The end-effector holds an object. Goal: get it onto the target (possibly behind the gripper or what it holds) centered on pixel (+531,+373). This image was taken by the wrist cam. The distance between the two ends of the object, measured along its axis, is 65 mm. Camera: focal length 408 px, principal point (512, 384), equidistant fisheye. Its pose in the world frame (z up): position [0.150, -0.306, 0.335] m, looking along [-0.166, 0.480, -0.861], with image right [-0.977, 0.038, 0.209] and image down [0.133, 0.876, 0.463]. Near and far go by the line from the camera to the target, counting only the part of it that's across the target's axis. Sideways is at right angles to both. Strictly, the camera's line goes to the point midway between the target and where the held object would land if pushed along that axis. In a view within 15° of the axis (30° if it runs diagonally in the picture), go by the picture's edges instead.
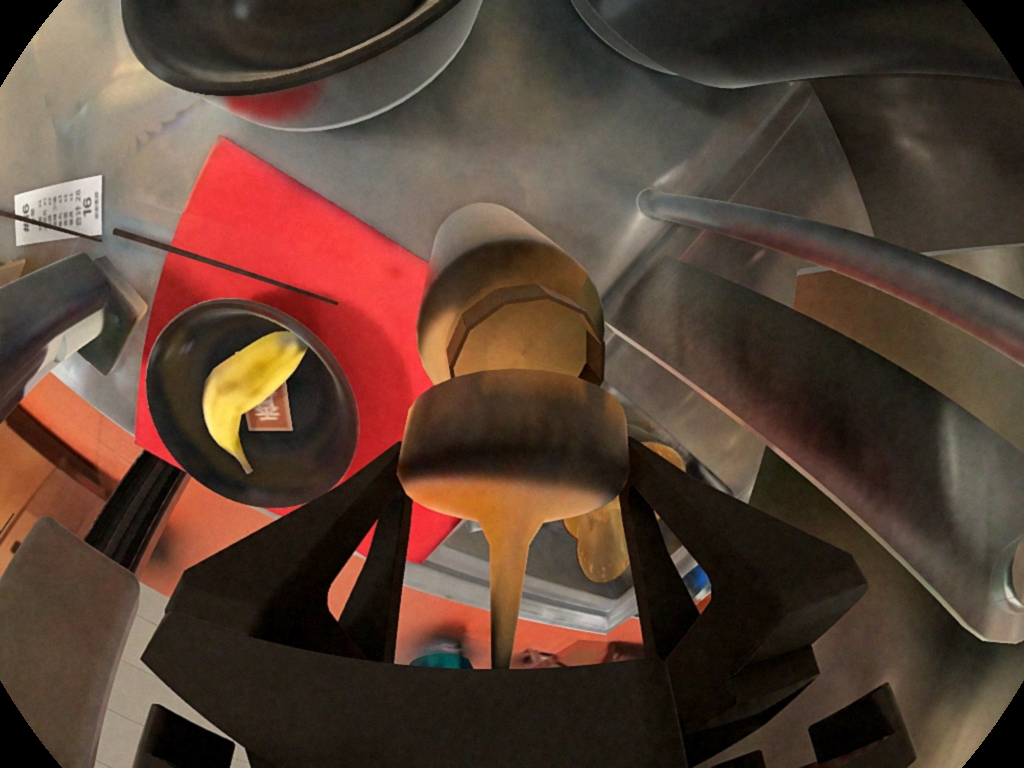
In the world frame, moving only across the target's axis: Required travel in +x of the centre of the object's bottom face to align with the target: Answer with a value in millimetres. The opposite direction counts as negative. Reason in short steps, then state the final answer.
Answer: Move right ≈ 11.9 mm, along [-0.94, -0.35, 0.00]
Move away from the camera ≈ 0.6 mm, along [-0.35, 0.94, 0.00]
x: 11.9 × -0.94 + 0.6 × -0.35 = -11.4 mm
=> -11.4
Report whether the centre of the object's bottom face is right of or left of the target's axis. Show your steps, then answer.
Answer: Leading end at (516, 433), target at (531, 373)
Gap along the axis ≈ 27.6 mm
Pushed straight on, it lands at (499, 387)
Its miss has a component of 35.3 px left
Scale that way ≈ 2.96 px/mm
Offset = 35.3 / 2.96 = 11.9 mm
=> left
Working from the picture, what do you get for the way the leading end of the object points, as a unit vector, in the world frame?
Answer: [-0.20, -0.45, -0.87]
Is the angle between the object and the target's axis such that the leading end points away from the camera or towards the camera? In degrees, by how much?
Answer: towards, 22°
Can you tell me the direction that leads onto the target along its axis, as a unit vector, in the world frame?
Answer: [0.00, 0.00, -1.00]
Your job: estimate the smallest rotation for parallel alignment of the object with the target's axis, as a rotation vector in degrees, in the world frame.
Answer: [27, -12, 0]
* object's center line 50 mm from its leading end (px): (517, 617)
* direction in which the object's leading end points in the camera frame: [0.00, -0.83, 0.56]
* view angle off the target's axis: 30°
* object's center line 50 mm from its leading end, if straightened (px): (574, 579)
